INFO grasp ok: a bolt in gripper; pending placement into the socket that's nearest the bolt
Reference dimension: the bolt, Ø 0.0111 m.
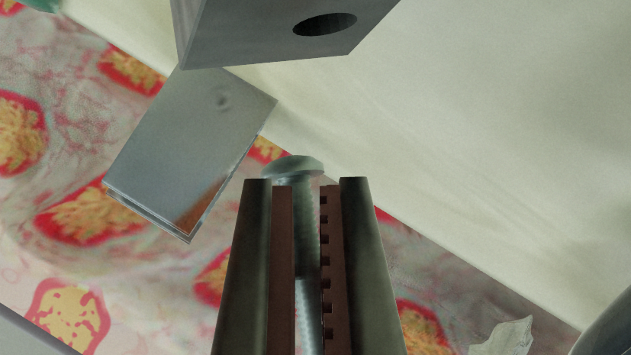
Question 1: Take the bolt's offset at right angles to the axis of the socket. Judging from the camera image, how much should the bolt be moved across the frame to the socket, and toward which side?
10.2 mm toward the right
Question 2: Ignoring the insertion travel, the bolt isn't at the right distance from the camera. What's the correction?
Move it farther from the camera.
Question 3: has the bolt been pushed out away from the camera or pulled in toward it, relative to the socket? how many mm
pulled in toward the camera, 3.8 mm
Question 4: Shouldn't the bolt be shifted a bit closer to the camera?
No
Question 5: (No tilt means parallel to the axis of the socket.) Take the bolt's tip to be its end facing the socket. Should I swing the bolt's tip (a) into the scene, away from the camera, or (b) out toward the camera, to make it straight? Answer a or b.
b
